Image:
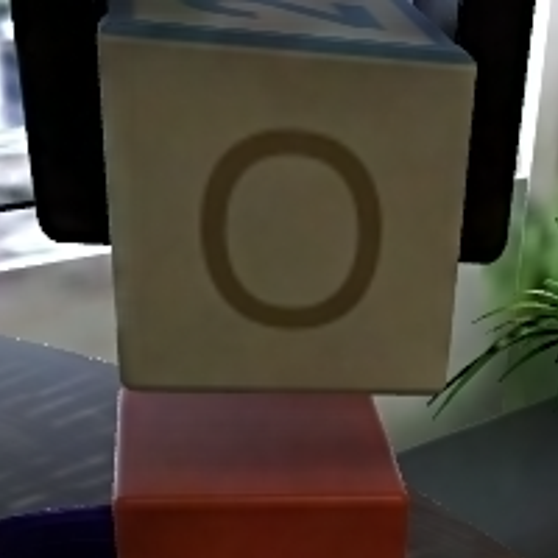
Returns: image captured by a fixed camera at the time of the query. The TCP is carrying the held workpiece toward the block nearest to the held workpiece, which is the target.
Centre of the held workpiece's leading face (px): (274, 338)
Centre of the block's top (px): (256, 434)
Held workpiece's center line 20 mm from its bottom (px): (276, 133)
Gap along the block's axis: 11.3 mm
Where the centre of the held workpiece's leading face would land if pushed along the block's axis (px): (275, 439)
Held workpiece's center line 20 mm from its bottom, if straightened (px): (274, 133)

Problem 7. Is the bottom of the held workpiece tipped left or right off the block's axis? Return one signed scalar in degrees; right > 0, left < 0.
-0.7

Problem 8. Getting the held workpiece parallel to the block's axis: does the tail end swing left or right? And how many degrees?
0.7° left

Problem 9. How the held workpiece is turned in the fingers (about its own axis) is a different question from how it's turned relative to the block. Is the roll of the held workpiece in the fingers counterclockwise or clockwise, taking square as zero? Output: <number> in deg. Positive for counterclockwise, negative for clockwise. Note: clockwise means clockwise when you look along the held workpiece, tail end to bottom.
1.3

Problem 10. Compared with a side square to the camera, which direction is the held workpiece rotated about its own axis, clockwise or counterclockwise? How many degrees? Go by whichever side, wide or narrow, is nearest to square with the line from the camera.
5.3° counterclockwise

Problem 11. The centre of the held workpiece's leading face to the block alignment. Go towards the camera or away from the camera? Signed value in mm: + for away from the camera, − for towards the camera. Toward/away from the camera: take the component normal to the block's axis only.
0.9
